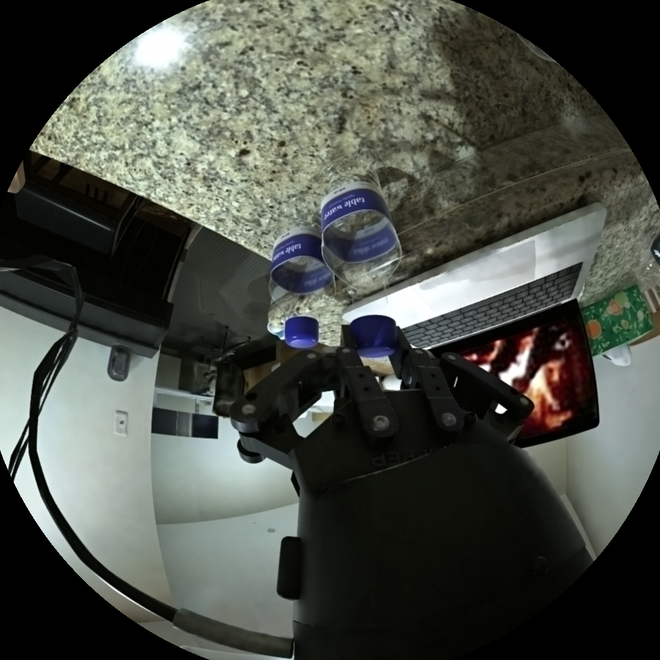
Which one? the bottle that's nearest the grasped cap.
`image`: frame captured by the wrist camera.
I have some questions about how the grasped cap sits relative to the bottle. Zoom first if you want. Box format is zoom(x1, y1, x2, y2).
zoom(320, 270, 420, 370)
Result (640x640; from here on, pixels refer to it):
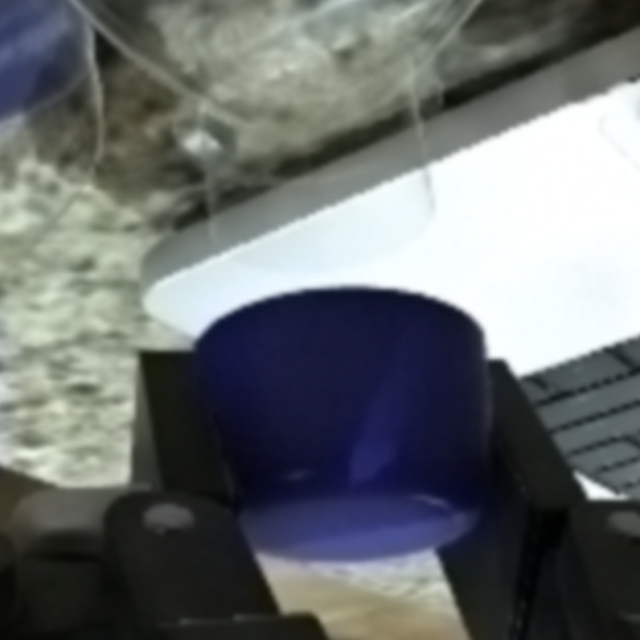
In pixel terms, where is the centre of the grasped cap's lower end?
x=339, y=349
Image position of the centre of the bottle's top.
x=323, y=221
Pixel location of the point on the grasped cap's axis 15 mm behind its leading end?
x=345, y=484
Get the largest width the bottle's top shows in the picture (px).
223
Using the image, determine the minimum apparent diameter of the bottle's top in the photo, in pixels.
107
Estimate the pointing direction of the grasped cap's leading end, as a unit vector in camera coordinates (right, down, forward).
[0.03, -0.92, 0.38]
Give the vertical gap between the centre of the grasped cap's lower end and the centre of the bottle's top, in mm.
16.4
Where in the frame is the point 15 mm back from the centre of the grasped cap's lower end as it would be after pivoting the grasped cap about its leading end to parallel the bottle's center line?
x=355, y=483
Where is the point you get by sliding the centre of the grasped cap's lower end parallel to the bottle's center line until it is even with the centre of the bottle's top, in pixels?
x=322, y=213
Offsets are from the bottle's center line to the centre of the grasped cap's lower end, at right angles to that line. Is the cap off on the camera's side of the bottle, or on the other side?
the camera's side
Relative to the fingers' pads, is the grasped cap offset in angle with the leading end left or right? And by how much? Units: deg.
0°
